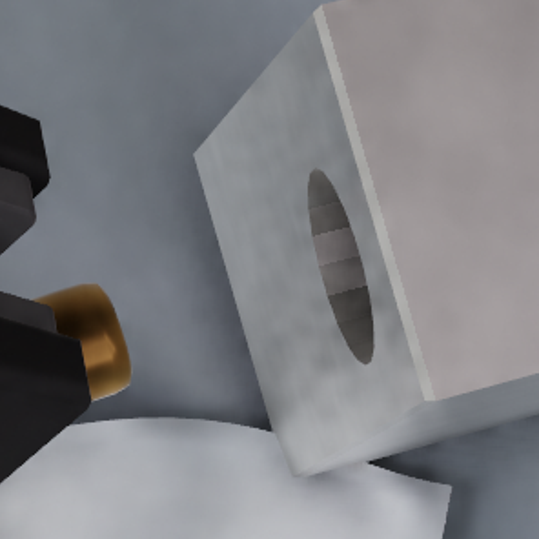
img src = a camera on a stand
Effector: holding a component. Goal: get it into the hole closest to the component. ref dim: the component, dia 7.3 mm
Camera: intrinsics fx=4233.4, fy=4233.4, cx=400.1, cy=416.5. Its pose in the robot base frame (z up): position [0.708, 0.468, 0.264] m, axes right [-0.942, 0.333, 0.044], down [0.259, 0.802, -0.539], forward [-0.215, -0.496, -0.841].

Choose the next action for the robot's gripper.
Tilt the component's back end 3° up in the image and 3° toward the camera, pivoting on its leading end. Move the component 0.30 cm away from the camera. Then push it straight in.
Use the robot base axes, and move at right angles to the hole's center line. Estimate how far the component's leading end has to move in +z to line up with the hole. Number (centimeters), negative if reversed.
-0.23
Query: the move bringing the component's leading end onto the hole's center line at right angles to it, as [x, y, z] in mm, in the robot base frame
[0.0, -1.9, -2.3]
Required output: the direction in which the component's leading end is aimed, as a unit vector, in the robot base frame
[-1.00, -0.02, 0.07]
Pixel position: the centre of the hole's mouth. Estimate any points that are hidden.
[340, 266]
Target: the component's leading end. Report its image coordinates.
[117, 331]
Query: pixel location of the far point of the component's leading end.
[112, 333]
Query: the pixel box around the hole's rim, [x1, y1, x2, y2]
[308, 167, 374, 365]
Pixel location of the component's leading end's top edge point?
[99, 276]
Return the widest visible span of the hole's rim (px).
204 px
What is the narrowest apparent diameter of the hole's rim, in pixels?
43 px
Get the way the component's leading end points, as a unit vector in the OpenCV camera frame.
[0.94, -0.31, 0.16]
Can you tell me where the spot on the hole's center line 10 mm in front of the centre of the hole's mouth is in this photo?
[193, 306]
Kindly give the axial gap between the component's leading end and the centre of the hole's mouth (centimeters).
1.56 cm
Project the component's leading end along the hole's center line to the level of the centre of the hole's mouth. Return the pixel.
[351, 269]
